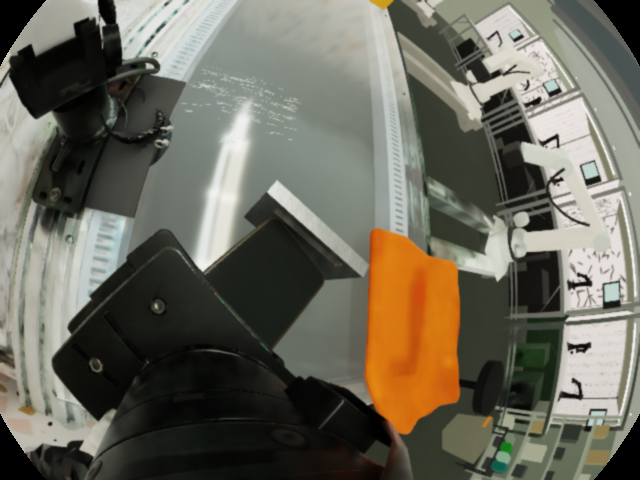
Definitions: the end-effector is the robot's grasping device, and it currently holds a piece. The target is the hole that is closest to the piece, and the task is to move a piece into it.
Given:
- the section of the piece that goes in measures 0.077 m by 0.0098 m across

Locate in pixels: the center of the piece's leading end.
(300, 248)
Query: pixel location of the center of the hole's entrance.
(308, 238)
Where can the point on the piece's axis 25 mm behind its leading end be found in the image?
(283, 265)
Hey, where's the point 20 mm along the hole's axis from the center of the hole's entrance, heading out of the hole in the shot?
(296, 256)
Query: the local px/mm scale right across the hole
1.2
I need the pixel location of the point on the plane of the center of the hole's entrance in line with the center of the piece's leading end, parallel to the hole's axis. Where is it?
(304, 242)
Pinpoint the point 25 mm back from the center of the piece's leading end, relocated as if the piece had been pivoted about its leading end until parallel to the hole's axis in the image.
(285, 270)
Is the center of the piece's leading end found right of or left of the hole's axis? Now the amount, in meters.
left, 0.0015 m
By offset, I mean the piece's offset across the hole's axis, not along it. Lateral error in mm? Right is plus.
-1.5 mm
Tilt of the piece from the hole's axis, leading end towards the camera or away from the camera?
away
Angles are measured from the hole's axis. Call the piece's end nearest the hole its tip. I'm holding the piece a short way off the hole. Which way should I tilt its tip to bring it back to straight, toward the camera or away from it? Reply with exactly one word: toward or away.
toward
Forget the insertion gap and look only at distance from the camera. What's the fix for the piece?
Move it toward the camera.
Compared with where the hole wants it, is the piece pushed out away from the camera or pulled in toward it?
Pushed out
